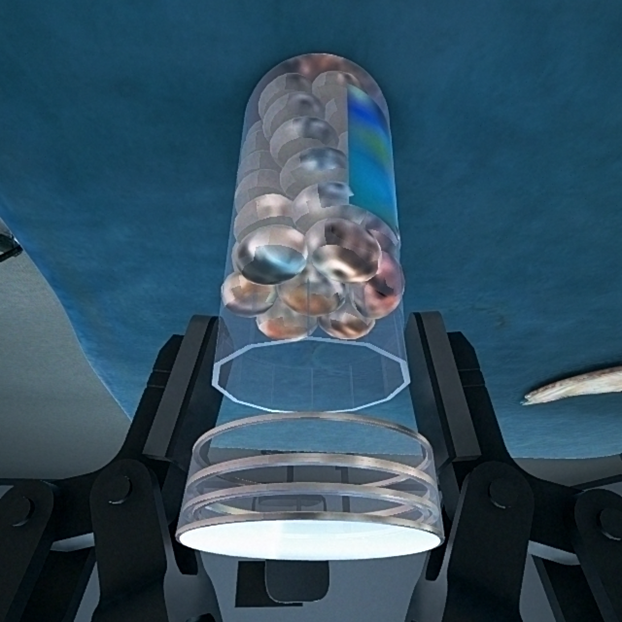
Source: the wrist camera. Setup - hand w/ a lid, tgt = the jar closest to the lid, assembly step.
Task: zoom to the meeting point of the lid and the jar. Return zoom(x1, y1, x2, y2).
zoom(80, 220, 430, 570)
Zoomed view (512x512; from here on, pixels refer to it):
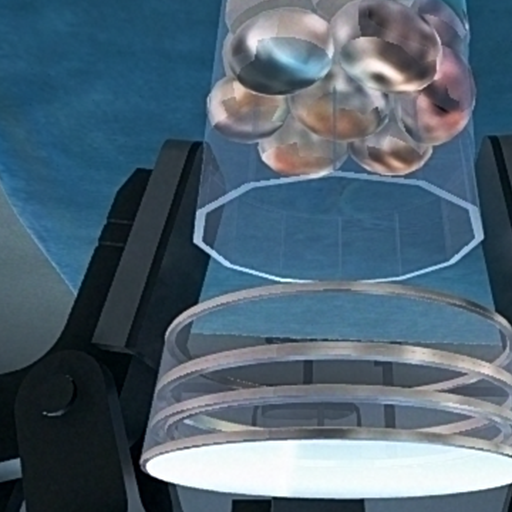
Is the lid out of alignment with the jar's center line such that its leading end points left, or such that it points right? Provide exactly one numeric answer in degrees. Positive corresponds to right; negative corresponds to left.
+1
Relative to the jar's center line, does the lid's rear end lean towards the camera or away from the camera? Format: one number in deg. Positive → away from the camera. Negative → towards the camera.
-5
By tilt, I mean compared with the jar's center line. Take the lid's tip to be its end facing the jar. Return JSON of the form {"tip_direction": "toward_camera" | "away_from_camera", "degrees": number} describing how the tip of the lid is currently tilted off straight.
{"tip_direction": "away_from_camera", "degrees": 5}
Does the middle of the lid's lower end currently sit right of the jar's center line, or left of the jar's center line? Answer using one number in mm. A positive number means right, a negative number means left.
0
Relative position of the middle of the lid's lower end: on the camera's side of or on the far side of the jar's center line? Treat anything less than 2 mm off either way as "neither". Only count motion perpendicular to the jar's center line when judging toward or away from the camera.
Far side
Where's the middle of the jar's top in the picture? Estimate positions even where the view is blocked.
(338, 239)
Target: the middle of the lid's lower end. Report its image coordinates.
(340, 349)
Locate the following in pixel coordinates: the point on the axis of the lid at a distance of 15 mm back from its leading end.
(340, 453)
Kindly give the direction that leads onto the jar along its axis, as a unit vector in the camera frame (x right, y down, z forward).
[-0.01, -0.85, 0.53]
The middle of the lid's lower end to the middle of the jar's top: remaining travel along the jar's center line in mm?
17 mm
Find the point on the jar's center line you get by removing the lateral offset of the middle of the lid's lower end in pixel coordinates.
(339, 342)
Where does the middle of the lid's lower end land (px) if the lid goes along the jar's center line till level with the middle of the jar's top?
(340, 250)
